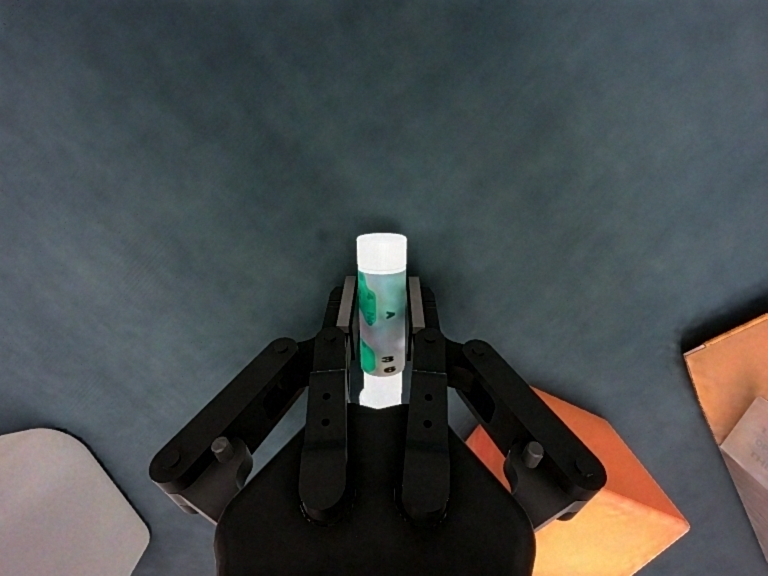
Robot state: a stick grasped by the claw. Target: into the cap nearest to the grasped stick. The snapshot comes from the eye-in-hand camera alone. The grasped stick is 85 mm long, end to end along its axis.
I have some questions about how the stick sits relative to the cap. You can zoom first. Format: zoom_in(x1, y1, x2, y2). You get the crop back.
zoom_in(270, 250, 500, 480)
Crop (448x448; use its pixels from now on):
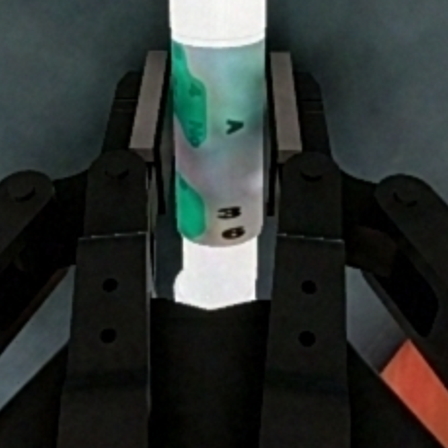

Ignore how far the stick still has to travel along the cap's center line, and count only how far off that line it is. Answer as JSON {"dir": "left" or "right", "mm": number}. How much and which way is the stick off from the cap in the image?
{"dir": "right", "mm": 1.7}

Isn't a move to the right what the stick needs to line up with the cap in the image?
No

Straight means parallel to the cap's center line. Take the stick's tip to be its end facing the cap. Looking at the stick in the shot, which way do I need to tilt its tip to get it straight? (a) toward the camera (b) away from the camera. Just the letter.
b

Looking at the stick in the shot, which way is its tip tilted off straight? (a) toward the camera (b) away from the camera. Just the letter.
a

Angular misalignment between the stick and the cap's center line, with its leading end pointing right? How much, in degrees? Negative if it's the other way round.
-1.6

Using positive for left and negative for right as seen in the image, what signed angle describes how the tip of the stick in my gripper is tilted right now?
1.6°

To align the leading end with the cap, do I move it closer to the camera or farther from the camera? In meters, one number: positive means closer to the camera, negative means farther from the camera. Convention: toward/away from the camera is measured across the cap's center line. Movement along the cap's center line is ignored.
-0.0048
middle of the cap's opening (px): [214, 283]
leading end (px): [220, 276]
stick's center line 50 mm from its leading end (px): [218, 109]
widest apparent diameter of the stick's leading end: 72 px
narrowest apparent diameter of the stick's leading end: 43 px
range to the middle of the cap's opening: 20.4 cm
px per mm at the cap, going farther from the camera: 2.3
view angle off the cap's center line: 50.6 degrees
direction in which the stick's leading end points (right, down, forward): [0.01, 0.95, 0.31]
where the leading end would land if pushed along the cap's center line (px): [220, 294]
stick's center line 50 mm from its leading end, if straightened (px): [213, 114]
